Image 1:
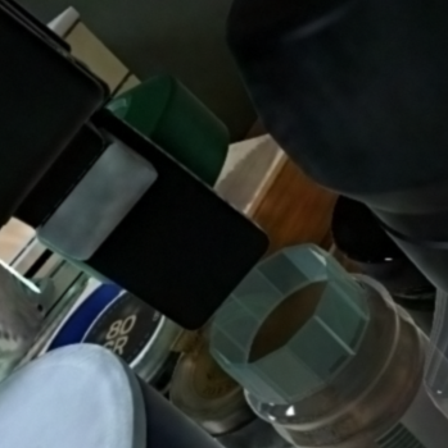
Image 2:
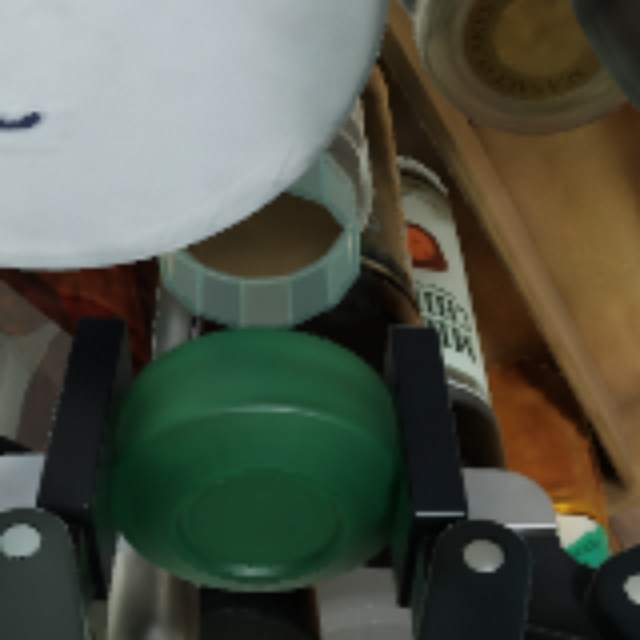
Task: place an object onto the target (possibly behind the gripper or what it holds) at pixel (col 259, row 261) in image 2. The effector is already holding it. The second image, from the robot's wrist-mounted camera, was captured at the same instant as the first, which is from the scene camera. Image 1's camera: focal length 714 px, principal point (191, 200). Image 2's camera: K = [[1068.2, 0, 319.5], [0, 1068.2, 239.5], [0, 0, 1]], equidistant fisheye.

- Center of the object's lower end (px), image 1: (159, 200)
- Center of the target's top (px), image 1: (267, 303)
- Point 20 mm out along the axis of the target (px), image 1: (208, 245)
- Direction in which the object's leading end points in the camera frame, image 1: [0.72, 0.58, 0.37]
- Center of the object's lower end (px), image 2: (257, 428)
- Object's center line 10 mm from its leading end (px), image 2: (258, 480)
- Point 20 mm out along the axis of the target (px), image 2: (260, 351)
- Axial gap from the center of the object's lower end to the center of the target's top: 35 mm
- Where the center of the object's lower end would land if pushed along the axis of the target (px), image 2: (256, 260)
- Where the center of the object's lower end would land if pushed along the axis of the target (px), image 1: (268, 304)

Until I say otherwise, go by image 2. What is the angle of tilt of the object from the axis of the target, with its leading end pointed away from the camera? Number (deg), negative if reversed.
5

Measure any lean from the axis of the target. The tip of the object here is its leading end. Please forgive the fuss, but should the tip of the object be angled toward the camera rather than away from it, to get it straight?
Yes

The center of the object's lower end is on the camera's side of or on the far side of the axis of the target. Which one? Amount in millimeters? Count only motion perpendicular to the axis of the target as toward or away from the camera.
0 mm

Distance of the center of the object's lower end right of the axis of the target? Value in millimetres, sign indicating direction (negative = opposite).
-1

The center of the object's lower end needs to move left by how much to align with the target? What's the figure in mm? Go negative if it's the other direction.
-1

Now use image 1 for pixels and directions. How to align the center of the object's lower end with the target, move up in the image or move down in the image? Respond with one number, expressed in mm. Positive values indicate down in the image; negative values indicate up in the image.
0
